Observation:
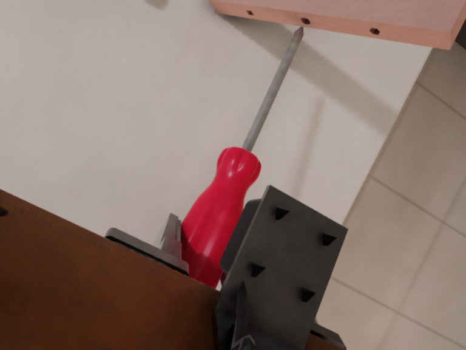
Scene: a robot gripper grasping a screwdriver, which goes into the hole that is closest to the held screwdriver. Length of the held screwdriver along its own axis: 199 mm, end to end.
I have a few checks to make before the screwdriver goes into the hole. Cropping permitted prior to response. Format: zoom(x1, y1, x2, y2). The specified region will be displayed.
zoom(240, 0, 340, 100)
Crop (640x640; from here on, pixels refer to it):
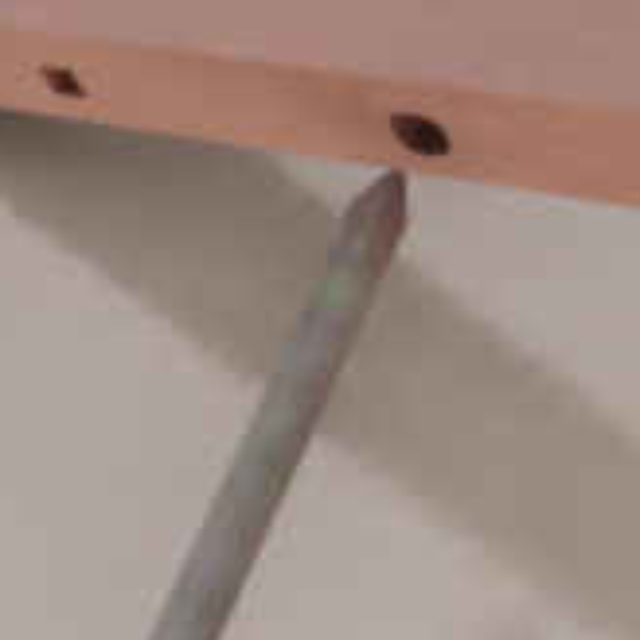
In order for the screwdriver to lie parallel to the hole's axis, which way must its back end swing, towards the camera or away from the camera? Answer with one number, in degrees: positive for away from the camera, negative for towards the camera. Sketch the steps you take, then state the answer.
If it were straight, the screwdriver would be seen about 63° from end-on
It's seen about 48° from end-on
Its back end leans 63 - 48 = 15° towards the camera, so its leading end points away from the camera
=> 15
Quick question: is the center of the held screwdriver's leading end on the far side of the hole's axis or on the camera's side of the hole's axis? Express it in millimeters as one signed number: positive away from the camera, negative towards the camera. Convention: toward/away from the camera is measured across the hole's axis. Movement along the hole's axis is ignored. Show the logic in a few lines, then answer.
Leading end at (397, 173), hole at (419, 134)
Gap along the axis ≈ 3.3 mm
Pushed straight in, it lands at (413, 143)
Its miss has a component of 10.8 px away from the camera
Scale that way ≈ 5.34 px/mm
Offset = 10.8 / 5.34 = 2.0 mm
=> 2.0
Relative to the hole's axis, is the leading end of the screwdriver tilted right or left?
Left
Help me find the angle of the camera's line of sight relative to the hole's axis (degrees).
62°
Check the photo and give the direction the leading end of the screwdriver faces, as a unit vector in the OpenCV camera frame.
[0.40, -0.87, 0.30]
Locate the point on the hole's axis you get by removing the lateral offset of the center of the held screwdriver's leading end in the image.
(403, 164)
